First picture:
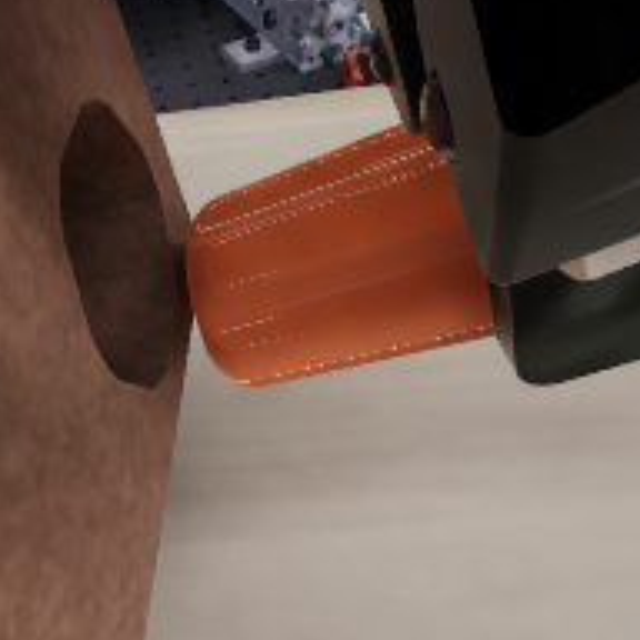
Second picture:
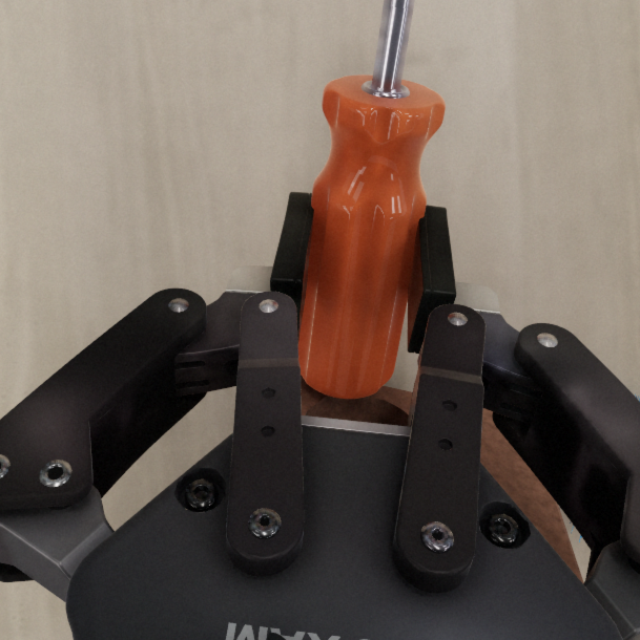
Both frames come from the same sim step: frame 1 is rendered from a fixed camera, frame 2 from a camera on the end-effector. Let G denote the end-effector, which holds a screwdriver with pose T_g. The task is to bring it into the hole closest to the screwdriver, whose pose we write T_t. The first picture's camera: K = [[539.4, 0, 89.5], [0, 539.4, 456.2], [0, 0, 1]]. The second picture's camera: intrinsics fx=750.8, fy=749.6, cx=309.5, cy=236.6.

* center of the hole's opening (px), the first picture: (130, 255)
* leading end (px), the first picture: (206, 306)
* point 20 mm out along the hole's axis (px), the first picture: (297, 216)
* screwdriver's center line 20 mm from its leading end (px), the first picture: (344, 264)
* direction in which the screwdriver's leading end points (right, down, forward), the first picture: [-0.87, 0.17, 0.47]
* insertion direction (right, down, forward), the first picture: [-0.88, 0.04, 0.47]
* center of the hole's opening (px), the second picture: (366, 433)
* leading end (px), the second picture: (341, 374)
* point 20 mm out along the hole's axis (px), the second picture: (385, 372)
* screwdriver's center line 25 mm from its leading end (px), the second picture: (352, 302)
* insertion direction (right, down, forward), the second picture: [-0.21, 0.89, 0.41]
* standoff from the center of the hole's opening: 4 mm
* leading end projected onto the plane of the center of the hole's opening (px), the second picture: (338, 385)
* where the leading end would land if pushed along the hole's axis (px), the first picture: (183, 310)

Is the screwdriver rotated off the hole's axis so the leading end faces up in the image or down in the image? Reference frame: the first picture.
down

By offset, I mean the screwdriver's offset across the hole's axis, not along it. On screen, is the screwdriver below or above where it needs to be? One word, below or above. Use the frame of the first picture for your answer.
below

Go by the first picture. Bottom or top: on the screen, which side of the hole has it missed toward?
bottom

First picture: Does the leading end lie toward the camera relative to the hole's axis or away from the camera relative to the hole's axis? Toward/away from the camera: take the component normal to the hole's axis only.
away
